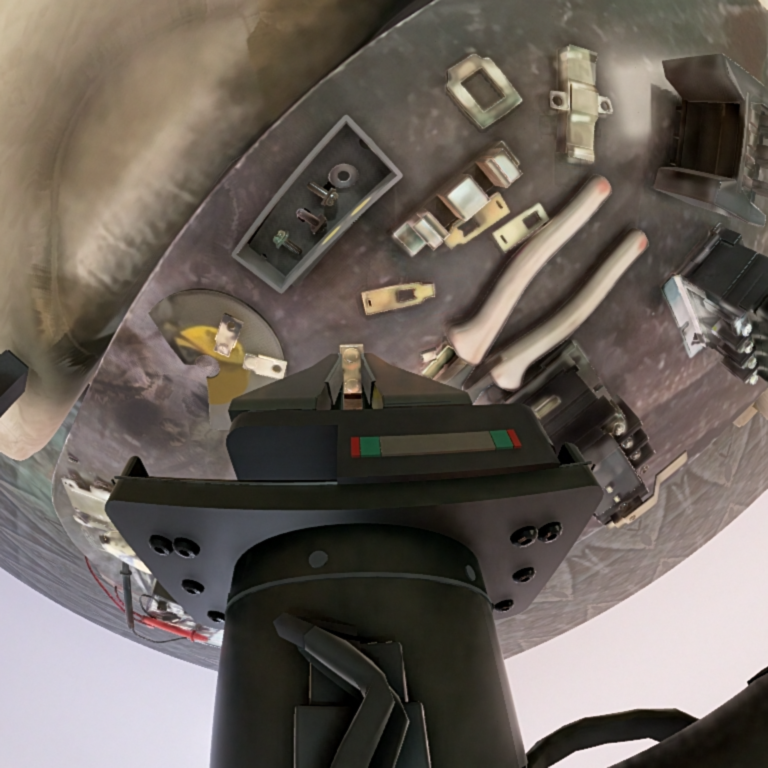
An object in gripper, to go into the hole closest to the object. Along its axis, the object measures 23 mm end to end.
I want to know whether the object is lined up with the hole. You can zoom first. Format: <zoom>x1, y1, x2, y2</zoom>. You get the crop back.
<zoom>300, 330, 420, 450</zoom>
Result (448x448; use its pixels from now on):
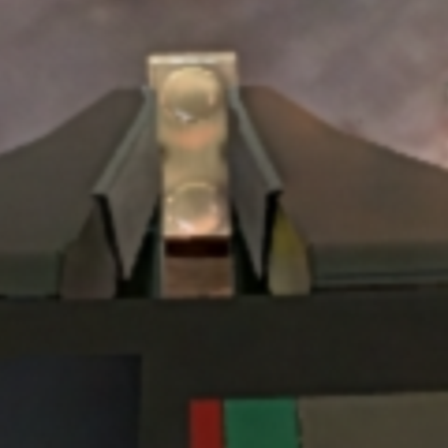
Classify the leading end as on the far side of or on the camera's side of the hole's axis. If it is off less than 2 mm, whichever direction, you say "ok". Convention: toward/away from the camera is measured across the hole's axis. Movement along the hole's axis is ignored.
camera's side
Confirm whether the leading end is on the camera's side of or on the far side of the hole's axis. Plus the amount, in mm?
5.3 mm to the camera's side
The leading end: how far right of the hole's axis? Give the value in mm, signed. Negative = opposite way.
-0.1
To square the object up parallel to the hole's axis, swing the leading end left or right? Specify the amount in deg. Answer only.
2° left
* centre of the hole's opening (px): [197, 249]
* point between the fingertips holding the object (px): [193, 139]
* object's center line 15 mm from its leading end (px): [194, 125]
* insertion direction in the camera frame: [-0.05, 0.84, 0.54]
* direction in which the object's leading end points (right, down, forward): [-0.02, 0.84, 0.55]
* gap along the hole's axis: 5.8 mm
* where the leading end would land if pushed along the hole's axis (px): [197, 275]
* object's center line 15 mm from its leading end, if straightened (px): [197, 124]
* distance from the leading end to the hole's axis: 5.3 mm
